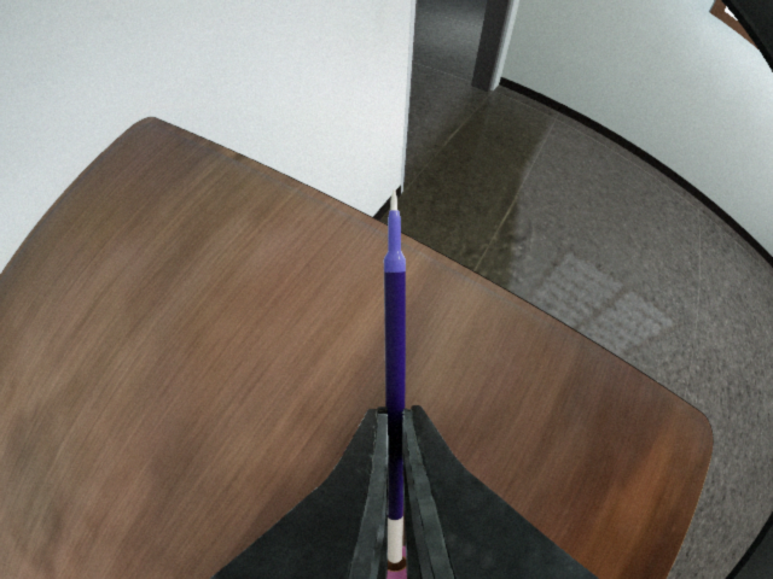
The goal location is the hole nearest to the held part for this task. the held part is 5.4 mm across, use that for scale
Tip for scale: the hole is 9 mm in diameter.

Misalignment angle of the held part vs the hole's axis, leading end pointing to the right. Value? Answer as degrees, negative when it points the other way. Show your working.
Leading end at (394, 557)
50 mm back along its center line: (395, 462)
If it were straight, that would be at (394, 449)
The difference has a component of 0.4 px to the right
At about 3.24 px/mm, that's 0.4 / 3.24 = 0.1 mm
Its back end leans asin(0.1 / 50) = 0° that way
So: 0
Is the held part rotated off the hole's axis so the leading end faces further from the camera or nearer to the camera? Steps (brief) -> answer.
If it were straight, the held part would be seen about 45° from end-on
It's seen about 36° from end-on
Its back end leans 45 - 36 = 9° nearer to the camera, so its leading end points further from the camera
So: Further
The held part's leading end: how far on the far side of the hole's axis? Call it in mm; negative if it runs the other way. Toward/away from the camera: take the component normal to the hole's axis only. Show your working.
Leading end at (394, 557), hole at (394, 562)
Gap along the axis ≈ 2.9 mm
Pushed straight in, it lands at (394, 562)
Its miss has a component of 0.4 px further from the camera
Scale that way ≈ 1.71 px/mm
Offset = 0.4 / 1.71 = 0.2 mm
So: 0.2
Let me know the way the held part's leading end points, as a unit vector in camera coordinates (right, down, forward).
[0.01, 0.99, 0.17]
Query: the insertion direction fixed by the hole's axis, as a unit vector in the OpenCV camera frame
[0.01, 1.00, 0.02]
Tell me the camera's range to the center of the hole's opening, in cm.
14.7 cm
